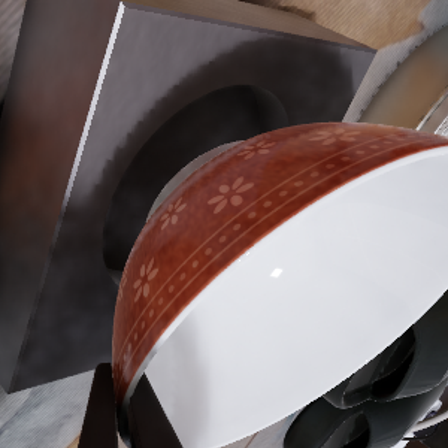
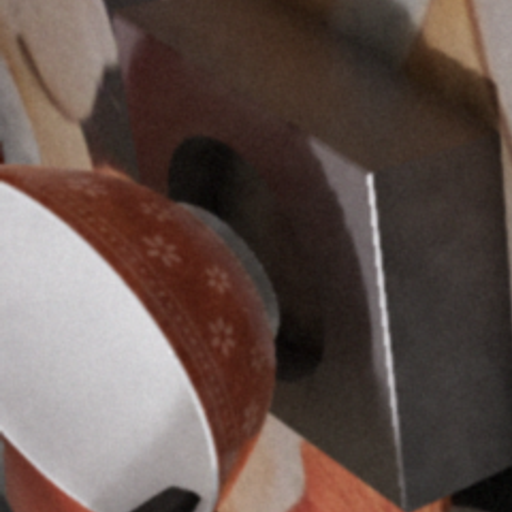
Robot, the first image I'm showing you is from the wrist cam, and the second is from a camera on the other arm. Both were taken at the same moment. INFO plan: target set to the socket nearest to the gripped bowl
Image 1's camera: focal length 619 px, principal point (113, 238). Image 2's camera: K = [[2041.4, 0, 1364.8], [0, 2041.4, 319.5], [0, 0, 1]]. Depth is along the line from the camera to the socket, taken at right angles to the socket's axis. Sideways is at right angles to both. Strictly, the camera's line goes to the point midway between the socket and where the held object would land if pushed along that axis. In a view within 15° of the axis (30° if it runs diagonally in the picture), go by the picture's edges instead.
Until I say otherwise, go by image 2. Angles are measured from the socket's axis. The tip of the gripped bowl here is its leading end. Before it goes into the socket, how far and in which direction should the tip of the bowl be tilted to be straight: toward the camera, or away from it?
4.9° toward the camera
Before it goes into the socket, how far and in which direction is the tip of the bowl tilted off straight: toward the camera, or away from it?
4.9° away from the camera
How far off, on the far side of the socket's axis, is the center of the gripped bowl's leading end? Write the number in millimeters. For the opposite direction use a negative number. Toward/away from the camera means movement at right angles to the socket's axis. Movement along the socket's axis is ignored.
4
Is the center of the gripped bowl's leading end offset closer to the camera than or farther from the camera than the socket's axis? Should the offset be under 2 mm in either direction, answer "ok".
Farther
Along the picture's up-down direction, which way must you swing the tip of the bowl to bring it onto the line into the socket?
Downward
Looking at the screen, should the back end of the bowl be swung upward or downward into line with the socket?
upward
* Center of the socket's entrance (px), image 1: (202, 199)
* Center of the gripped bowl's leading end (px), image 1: (211, 203)
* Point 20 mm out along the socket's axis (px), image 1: (248, 234)
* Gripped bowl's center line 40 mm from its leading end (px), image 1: (296, 303)
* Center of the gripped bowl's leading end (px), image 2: (218, 275)
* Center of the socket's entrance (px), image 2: (244, 261)
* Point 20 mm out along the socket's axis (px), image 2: (173, 286)
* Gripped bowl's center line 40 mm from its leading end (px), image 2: (87, 345)
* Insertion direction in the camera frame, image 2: [0.56, -0.35, 0.75]
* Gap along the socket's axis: 6 mm
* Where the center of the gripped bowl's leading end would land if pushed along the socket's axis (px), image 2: (240, 268)
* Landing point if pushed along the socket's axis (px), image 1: (197, 192)
